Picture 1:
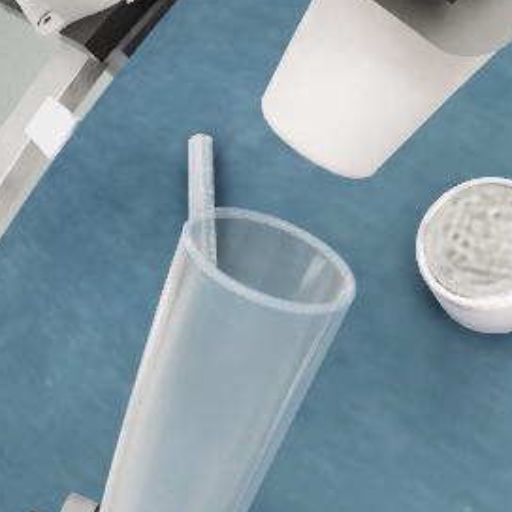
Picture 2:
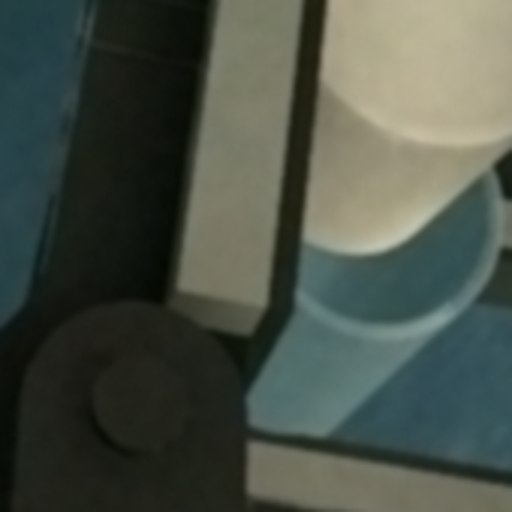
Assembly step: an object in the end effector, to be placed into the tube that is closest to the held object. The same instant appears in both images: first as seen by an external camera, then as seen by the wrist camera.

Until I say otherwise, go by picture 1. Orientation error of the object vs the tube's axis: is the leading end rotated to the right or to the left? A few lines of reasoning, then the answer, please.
Leading end at [316, 138]
10 mm back along its center line: [366, 68]
If it were straight, that would be at [351, 59]
The difference has a component of 17.2 px to the right
At about 9.2 px/mm, that's 17.2 / 9.2 = 1.9 mm
Its rear end leans asin(1.9 / 10) = 11° that way, so its leading end points to the left
Answer: left

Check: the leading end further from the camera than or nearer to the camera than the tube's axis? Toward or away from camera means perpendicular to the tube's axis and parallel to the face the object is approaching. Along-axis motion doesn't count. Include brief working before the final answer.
Picture 1: leading end at [316, 138], tube at [272, 252]
Picture 2: leading end at [344, 163], tube at [381, 207]
Let g be the gap along the axis, d the offset away from picture 1's camera, and s the offset to the right in picture 1
s ≈ -0.6 mm
In picture 1 it looks 13.8 mm out along the axis: 0.9 g + 0.43 d = 13.8
In picture 2 it looks -4.3 mm across the axis (right is positive): -0.88 d - 0.47 s = -4.3
Solving: g = 12.8 mm, d = 5.2 mm
Answer: further

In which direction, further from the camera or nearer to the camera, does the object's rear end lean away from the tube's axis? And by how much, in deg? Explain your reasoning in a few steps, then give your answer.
Leading end at [316, 138]
10 mm back along its center line: [366, 68]
If it were straight, that would be at [351, 59]
The difference has a component of 0.8 px nearer to the camera
At about 1.3 px/mm, that's 0.8 / 1.3 = 0.6 mm
Its rear end leans asin(0.6 / 10) = 3° that way, so its leading end points further from the camera
Answer: 3° nearer

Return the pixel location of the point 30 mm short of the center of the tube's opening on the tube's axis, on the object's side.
[383, 5]

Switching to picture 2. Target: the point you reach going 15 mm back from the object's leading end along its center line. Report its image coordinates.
[394, 78]

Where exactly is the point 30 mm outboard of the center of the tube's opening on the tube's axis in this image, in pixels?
[454, 109]

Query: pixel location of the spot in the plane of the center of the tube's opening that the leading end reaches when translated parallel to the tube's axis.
[319, 202]

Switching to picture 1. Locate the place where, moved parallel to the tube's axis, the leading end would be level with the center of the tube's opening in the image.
[275, 233]
